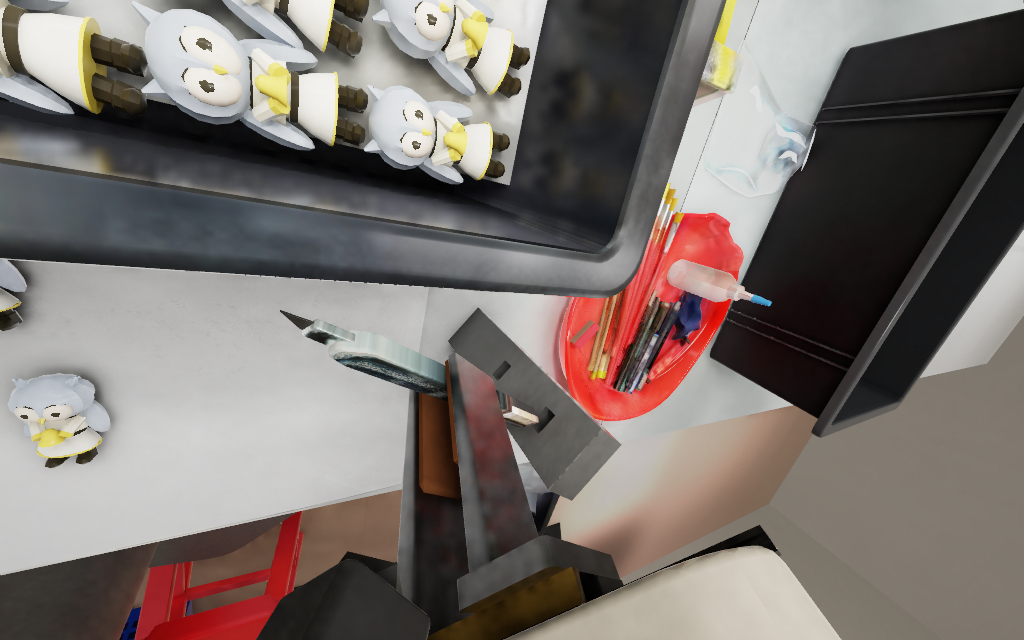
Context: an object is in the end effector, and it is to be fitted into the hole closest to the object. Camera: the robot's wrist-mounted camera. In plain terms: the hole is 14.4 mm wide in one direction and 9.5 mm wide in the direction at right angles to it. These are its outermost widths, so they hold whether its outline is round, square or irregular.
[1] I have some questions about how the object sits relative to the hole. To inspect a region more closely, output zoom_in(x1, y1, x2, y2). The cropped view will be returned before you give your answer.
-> zoom_in(490, 360, 590, 460)
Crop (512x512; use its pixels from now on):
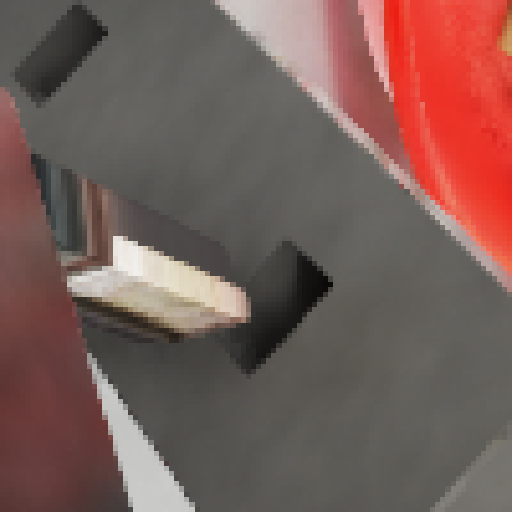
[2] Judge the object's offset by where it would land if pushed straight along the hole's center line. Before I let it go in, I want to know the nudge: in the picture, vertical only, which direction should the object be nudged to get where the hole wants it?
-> Up
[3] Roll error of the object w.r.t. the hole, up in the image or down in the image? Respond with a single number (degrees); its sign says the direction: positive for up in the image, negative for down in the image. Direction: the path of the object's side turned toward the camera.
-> -33
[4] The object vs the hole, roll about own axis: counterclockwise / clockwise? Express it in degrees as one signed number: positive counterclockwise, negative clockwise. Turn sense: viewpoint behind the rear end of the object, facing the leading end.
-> -33
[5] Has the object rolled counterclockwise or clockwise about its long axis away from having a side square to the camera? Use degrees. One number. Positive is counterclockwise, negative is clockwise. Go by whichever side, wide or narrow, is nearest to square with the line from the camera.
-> 33
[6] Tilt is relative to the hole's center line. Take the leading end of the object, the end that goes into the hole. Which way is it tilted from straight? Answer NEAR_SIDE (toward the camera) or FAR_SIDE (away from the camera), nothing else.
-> FAR_SIDE
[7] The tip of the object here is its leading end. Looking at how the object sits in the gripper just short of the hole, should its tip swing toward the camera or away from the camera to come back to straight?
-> Its tip should swing 9° toward the camera.
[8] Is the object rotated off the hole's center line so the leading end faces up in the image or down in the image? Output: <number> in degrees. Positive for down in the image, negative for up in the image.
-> -5
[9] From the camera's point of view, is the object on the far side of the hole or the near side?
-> The far side
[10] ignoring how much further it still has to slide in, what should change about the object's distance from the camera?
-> make it closer
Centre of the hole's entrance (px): (269, 305)
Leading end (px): (197, 301)
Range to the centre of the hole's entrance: 21.0 cm
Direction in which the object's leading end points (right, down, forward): [0.54, 0.42, 0.73]
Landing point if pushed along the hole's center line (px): (208, 308)
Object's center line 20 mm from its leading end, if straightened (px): (95, 236)
